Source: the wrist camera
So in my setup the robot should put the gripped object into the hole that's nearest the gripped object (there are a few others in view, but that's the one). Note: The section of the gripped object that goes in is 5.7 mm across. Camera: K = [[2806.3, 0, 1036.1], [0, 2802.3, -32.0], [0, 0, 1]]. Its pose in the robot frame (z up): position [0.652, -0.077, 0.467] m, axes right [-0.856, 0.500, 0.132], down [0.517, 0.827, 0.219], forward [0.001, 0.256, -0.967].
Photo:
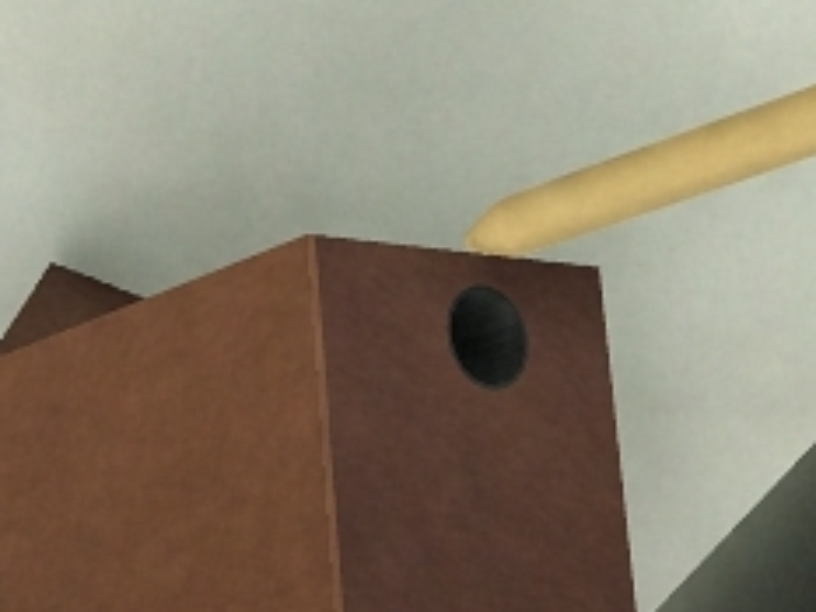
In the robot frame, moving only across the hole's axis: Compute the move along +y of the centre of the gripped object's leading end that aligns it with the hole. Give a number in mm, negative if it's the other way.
10

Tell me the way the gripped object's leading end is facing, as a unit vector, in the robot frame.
[0.85, -0.03, -0.52]

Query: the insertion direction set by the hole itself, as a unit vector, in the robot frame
[0.83, 0.00, -0.55]

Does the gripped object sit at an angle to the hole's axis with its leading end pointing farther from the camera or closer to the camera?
Closer

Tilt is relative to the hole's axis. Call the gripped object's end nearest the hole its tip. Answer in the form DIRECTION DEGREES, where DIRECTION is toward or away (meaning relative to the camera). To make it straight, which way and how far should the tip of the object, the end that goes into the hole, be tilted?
away 3

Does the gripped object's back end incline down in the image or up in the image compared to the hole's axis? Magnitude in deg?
1° down

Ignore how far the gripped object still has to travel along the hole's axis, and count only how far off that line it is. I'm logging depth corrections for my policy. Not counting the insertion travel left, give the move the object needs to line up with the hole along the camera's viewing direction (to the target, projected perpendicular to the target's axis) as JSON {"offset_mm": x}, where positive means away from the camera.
{"offset_mm": 4}

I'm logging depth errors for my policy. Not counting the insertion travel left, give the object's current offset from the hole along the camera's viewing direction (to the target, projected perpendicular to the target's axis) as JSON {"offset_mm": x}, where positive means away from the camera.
{"offset_mm": -4}

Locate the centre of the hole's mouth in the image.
(487, 337)

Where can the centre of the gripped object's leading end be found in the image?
(472, 240)

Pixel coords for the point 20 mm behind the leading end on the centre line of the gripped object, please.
(636, 183)

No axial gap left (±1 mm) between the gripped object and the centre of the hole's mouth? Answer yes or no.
No

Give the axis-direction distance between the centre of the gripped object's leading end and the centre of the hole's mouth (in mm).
6

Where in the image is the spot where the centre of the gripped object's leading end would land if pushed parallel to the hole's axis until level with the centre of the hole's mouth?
(429, 257)

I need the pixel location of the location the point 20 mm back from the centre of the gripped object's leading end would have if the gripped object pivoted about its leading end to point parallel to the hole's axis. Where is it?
(627, 181)

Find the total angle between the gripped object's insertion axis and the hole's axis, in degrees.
3
